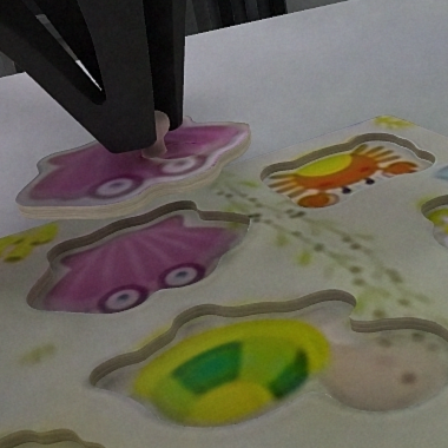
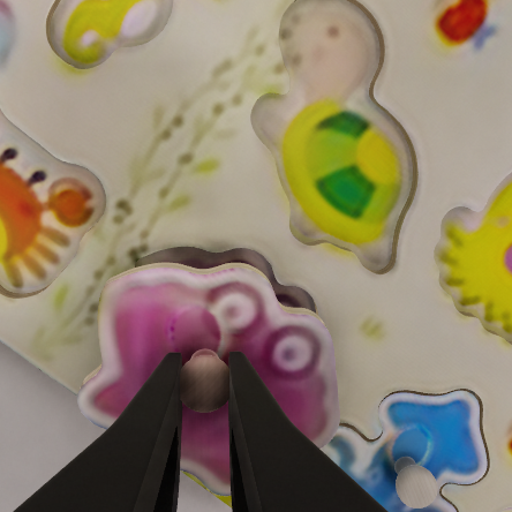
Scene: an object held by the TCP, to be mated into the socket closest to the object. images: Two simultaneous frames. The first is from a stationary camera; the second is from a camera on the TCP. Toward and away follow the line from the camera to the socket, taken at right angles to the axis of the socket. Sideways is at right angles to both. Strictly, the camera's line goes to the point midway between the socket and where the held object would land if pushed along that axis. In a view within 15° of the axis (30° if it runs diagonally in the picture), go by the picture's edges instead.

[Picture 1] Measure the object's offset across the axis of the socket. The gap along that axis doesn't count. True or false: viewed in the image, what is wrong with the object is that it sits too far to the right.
True
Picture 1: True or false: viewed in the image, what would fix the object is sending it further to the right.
False
